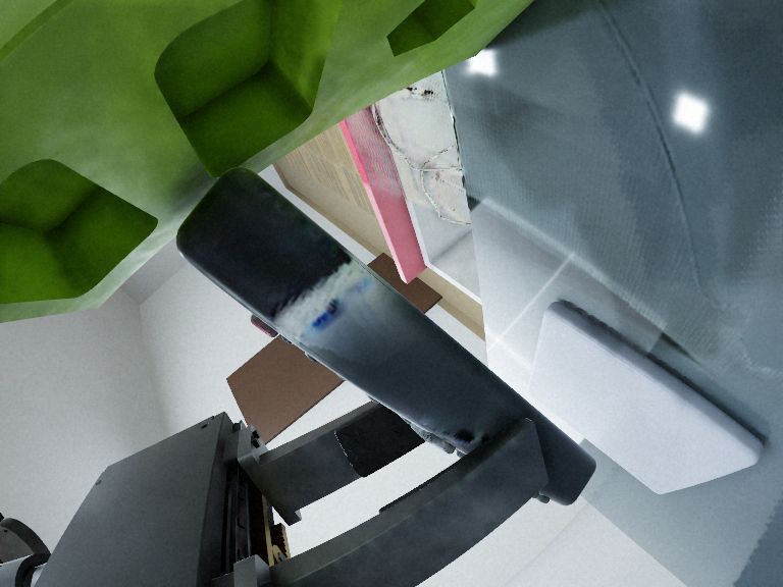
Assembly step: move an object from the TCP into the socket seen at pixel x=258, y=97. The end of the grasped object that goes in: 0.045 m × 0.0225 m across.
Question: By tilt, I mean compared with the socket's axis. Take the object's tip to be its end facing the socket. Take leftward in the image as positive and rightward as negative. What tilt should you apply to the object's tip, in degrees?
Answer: -14°

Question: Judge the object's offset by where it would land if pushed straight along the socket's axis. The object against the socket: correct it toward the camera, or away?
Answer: toward the camera

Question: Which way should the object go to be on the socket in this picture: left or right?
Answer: right

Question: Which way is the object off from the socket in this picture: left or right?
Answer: left

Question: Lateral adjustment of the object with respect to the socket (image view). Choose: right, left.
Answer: Right

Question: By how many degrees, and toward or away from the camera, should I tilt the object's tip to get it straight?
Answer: 5 degrees, away from the camera.

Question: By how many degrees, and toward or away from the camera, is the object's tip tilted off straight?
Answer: 5 degrees, toward the camera.

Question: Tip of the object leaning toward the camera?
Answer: Yes
